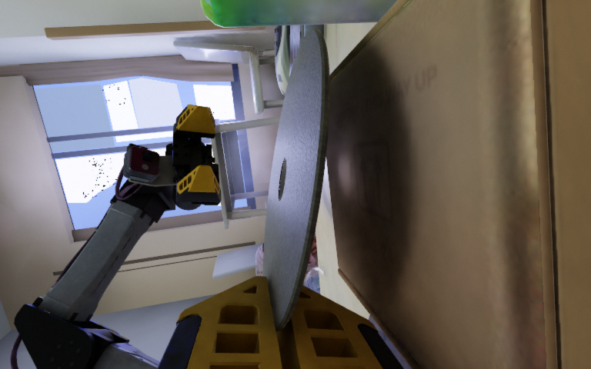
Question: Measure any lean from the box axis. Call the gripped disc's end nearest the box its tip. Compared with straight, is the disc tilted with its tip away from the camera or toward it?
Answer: It's tilted with its tip away from the camera.

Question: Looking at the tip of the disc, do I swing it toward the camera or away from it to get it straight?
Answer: Toward

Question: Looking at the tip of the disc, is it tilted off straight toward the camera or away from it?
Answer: Away

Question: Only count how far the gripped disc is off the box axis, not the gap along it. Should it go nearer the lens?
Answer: Yes

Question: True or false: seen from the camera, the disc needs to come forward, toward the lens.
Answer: True

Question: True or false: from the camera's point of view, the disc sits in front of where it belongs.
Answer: False

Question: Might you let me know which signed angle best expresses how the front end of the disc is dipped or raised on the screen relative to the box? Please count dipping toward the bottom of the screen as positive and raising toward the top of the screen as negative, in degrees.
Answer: +14°

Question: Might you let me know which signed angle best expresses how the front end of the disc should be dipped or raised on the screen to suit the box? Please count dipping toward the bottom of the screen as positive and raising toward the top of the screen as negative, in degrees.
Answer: -14°

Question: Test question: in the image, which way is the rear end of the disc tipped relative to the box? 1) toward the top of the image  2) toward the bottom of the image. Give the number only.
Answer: 1

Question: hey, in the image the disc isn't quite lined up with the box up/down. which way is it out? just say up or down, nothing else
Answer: up
